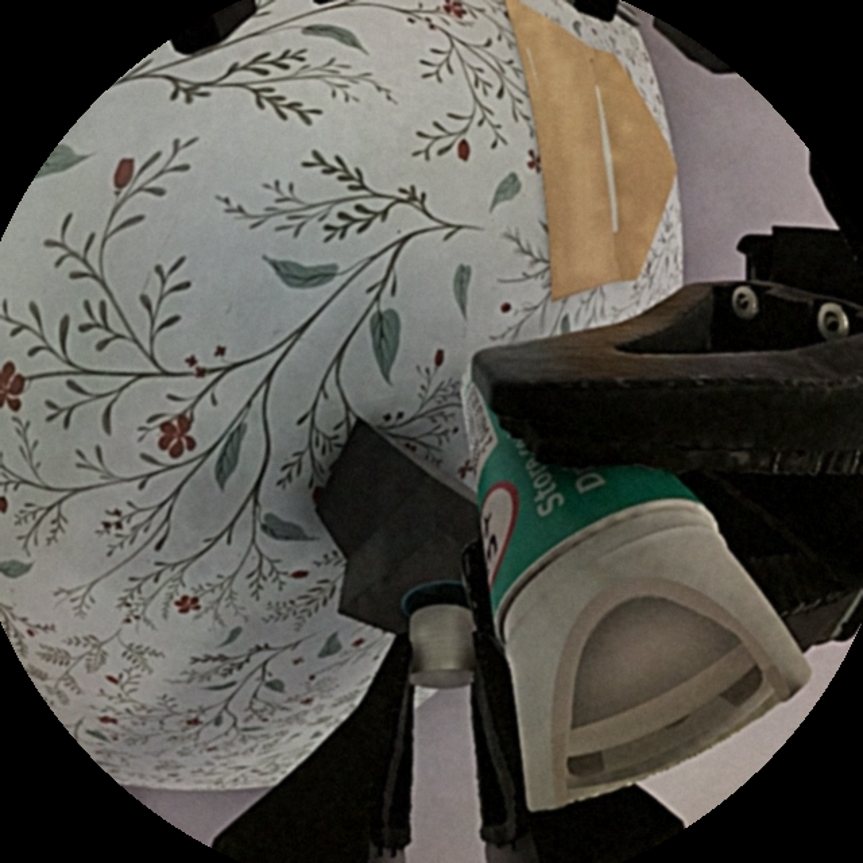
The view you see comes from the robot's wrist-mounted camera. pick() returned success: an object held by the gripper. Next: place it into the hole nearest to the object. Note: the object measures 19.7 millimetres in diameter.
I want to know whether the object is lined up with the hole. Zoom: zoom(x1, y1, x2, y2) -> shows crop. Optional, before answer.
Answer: zoom(360, 550, 520, 710)
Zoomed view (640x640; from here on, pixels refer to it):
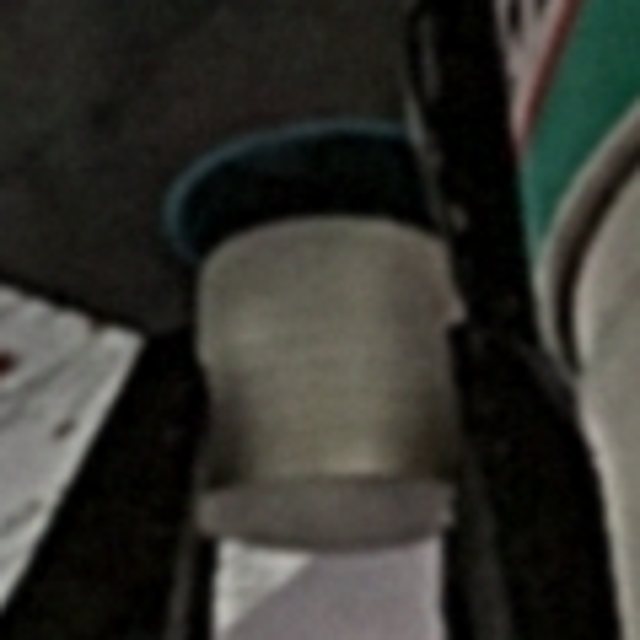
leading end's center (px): (330, 279)
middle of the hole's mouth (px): (328, 217)
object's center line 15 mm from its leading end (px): (333, 452)
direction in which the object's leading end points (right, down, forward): [0.01, -0.47, 0.88]
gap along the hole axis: 5 mm
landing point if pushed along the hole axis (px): (325, 228)
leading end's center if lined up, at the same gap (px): (333, 267)
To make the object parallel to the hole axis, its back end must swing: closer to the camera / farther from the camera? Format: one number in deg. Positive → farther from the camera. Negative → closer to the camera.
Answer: -1.2
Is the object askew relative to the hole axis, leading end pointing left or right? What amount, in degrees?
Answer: 3.5° right
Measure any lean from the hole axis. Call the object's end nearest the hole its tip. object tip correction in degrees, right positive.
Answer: -3.5
